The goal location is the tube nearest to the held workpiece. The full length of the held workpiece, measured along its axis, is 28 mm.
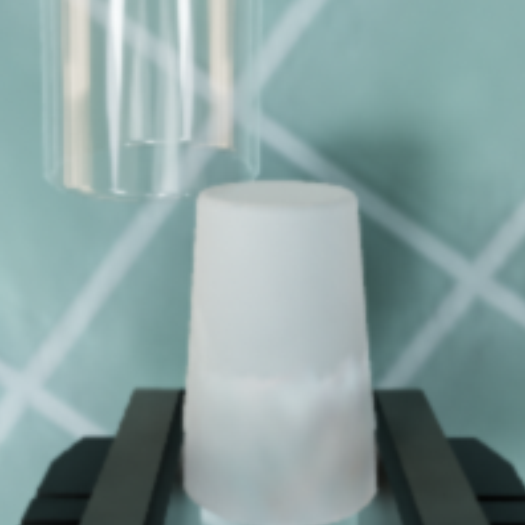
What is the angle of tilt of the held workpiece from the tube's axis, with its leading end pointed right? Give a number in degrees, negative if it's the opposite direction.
-1

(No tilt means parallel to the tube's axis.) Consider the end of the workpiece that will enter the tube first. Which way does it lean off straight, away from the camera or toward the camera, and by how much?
Away from the camera, 8°

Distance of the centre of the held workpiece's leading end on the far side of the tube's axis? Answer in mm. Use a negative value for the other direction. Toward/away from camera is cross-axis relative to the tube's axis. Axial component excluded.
+4.7

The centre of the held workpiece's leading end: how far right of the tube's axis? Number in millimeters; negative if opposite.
+11.9
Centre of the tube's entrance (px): (153, 170)
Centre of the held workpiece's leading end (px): (276, 190)
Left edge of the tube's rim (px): (55, 170)
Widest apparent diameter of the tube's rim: 196 px
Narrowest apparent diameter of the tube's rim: 53 px
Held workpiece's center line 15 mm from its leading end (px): (278, 341)
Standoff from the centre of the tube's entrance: 3.3 mm
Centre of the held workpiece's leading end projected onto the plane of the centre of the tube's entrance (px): (277, 158)
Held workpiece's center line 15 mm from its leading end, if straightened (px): (274, 333)
